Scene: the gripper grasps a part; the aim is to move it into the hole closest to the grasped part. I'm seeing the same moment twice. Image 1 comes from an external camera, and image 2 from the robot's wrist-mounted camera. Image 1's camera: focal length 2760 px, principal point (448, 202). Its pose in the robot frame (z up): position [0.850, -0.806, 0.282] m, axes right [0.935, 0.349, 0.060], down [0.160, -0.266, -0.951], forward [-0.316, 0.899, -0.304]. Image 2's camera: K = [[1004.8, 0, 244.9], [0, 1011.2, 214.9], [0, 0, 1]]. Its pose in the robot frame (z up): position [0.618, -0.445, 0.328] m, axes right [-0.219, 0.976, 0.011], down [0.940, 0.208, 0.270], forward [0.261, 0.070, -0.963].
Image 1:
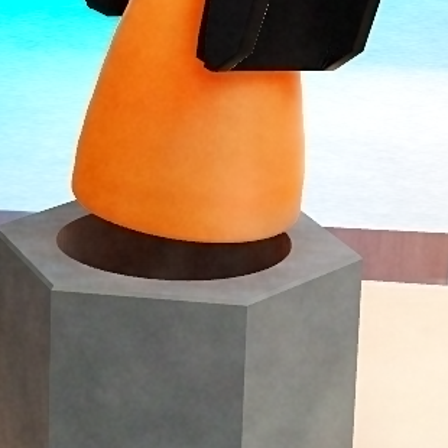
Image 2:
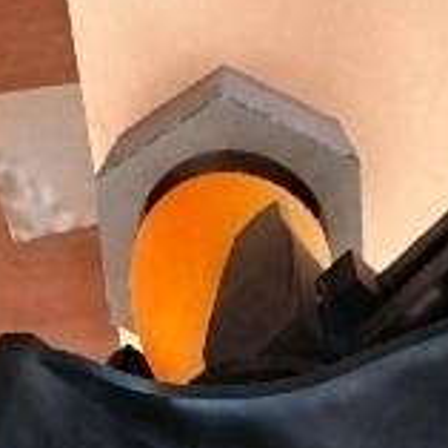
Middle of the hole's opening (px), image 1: (176, 240)
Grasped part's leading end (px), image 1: (187, 201)
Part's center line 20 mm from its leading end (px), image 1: (203, 81)
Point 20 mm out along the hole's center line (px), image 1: (180, 118)
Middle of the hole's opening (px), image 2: (232, 244)
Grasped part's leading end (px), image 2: (231, 262)
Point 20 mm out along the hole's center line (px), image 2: (232, 278)
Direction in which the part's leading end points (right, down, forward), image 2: [0.01, -0.36, 0.93]
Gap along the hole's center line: 6.6 mm
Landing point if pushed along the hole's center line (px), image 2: (231, 251)
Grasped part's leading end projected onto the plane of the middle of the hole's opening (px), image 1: (186, 241)
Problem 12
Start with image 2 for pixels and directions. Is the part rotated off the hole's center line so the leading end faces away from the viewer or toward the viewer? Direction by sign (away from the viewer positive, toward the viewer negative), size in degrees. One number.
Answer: -5.5
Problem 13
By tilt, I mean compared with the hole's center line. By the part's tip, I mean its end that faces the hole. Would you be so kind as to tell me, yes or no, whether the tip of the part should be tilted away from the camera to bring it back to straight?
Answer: Yes
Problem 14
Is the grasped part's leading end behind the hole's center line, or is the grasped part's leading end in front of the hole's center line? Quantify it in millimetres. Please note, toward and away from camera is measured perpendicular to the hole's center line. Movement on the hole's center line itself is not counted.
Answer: Behind, 1.5 mm
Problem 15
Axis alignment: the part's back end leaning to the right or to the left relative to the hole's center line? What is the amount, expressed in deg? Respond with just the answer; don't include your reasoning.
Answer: Left, 1.1°
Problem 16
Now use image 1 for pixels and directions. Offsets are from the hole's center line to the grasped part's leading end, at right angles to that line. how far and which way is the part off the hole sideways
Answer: 1.4 mm right
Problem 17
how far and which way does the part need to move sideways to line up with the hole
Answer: 1.4 mm left
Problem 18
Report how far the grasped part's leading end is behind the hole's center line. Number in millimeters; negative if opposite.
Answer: -0.5
